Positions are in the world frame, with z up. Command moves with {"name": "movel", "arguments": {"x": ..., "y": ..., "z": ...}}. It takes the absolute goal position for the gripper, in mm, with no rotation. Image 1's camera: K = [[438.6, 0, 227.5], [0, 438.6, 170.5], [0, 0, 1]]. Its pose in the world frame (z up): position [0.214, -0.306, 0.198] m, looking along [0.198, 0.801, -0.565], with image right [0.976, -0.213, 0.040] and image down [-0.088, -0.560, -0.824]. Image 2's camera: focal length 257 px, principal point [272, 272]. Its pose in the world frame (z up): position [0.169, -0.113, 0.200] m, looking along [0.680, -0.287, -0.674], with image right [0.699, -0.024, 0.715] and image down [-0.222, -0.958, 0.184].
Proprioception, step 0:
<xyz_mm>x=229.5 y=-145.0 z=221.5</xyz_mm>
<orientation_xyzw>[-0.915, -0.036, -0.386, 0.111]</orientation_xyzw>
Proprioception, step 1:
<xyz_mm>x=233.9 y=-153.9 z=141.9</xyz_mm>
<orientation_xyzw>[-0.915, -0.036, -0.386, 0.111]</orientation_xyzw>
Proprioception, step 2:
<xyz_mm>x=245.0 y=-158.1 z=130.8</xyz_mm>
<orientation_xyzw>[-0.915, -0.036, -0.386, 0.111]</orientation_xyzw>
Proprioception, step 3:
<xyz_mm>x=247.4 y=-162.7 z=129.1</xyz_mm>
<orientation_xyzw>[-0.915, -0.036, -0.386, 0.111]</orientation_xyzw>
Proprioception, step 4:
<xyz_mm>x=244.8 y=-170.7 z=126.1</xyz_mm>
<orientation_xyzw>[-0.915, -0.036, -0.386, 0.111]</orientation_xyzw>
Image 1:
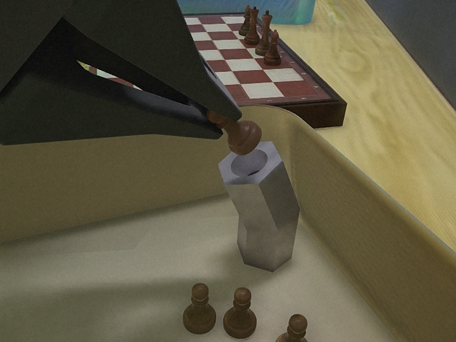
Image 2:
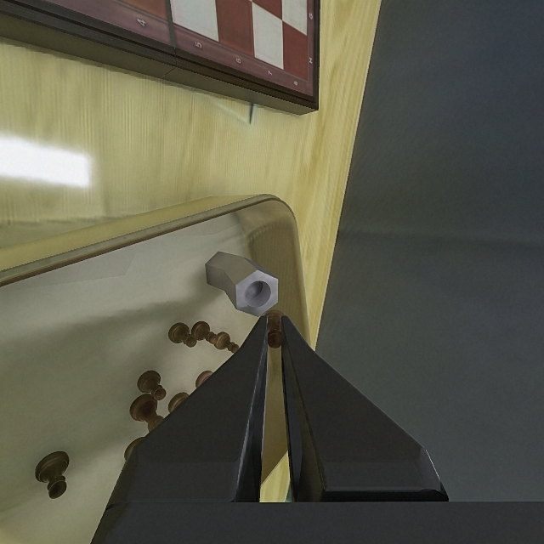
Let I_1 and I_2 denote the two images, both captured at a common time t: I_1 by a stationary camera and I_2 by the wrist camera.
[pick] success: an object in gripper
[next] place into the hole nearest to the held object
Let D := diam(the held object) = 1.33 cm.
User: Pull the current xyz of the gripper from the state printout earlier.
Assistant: x=244.8 y=-170.7 z=126.1
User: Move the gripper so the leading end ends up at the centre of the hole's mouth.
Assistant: {"name": "movel", "arguments": {"x": 248.6, "y": -161.5, "z": 110.3}}
